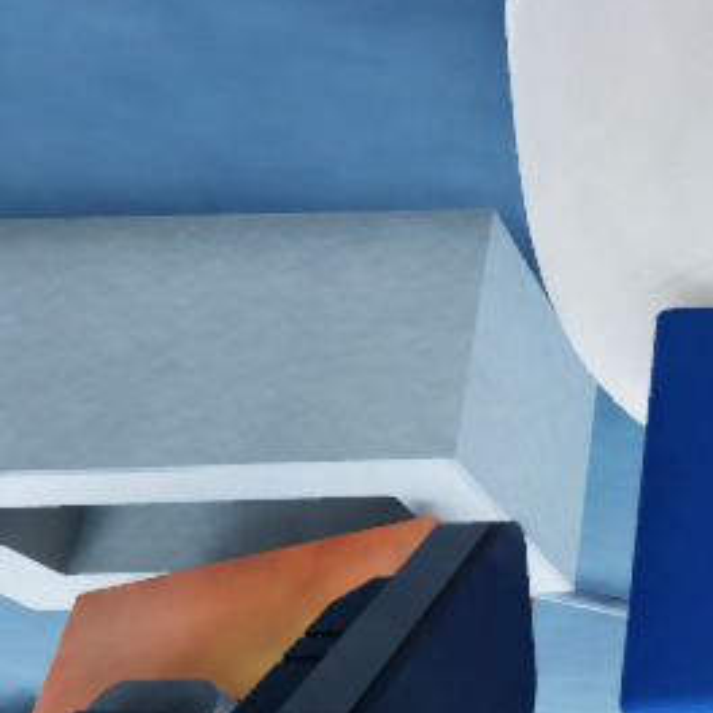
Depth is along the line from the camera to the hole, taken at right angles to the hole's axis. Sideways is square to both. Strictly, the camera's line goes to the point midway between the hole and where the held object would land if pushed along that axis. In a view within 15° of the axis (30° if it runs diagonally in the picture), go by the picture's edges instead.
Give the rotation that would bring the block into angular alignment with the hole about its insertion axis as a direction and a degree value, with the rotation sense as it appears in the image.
clockwise 15 deg
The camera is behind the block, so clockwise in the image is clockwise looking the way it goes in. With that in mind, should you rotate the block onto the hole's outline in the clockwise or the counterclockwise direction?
Rotate it in the clockwise direction.
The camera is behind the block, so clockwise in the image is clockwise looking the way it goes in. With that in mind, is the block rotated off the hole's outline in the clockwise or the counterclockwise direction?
It's rotated off in the counterclockwise direction.
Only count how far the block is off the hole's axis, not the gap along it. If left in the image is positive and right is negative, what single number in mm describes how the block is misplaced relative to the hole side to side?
-15.2 mm
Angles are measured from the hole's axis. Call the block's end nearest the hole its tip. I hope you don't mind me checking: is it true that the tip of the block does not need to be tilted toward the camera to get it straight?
No
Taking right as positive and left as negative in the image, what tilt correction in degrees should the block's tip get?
-3°
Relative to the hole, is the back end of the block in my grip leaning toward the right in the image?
No
